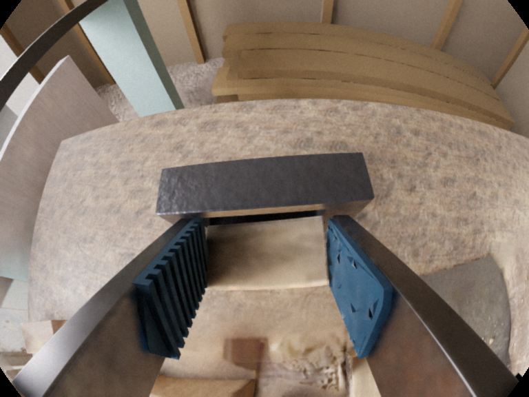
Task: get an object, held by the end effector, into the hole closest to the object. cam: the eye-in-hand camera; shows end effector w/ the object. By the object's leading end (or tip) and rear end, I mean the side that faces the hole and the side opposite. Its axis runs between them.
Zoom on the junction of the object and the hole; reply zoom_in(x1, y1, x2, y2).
zoom_in(140, 110, 380, 350)
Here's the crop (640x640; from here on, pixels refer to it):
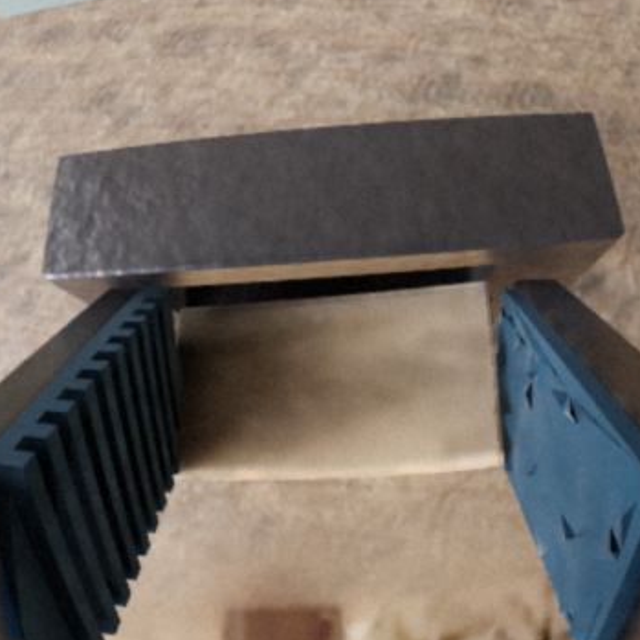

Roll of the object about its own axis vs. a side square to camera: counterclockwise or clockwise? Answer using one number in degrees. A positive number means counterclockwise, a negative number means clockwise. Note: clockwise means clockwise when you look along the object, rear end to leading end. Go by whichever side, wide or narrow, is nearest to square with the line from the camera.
10

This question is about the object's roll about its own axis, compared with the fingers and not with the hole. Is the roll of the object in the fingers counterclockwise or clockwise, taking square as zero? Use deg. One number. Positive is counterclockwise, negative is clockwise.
10

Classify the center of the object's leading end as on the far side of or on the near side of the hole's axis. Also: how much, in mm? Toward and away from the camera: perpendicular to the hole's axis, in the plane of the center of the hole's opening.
far side, 2.7 mm

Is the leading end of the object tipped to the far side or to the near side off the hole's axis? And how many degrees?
far side, 1°

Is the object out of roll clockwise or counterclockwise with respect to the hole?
counterclockwise

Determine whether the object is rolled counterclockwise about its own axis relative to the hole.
yes

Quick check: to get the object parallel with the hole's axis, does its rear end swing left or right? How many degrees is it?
right, 1°

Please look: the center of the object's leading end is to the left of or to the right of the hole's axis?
right

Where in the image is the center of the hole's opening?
[323, 296]

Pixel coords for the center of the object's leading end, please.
[336, 308]

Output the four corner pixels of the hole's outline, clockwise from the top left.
[147, 288], [496, 264], [474, 300], [185, 319]

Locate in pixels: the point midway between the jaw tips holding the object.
[332, 370]

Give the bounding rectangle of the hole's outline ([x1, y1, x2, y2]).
[147, 264, 496, 319]

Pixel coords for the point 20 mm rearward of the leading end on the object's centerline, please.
[341, 446]

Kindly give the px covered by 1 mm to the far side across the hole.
1.9

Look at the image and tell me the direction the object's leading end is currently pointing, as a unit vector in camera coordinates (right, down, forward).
[-0.04, -0.92, 0.39]

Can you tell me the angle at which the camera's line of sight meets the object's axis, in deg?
74°

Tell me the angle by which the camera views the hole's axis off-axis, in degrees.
74°

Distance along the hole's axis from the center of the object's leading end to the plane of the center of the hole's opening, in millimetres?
1.1 mm

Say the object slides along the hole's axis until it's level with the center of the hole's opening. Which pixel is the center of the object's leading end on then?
[335, 300]

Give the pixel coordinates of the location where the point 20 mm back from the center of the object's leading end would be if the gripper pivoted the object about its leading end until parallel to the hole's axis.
[343, 446]
